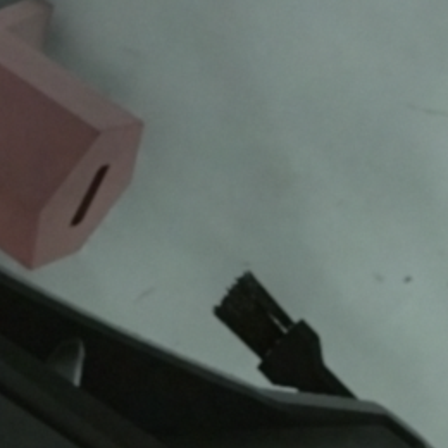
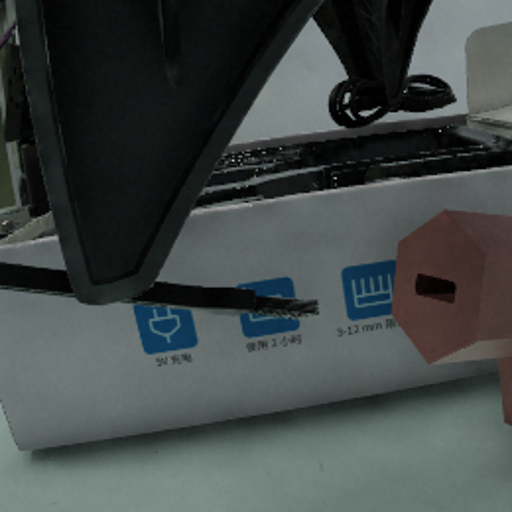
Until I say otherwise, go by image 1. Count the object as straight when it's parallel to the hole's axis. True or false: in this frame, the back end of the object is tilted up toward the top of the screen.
False
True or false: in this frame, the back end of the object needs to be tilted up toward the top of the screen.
True
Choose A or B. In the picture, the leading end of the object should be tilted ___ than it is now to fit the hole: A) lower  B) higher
A
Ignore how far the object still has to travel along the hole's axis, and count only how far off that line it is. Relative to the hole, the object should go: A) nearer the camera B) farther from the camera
A
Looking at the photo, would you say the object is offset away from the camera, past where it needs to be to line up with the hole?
Yes
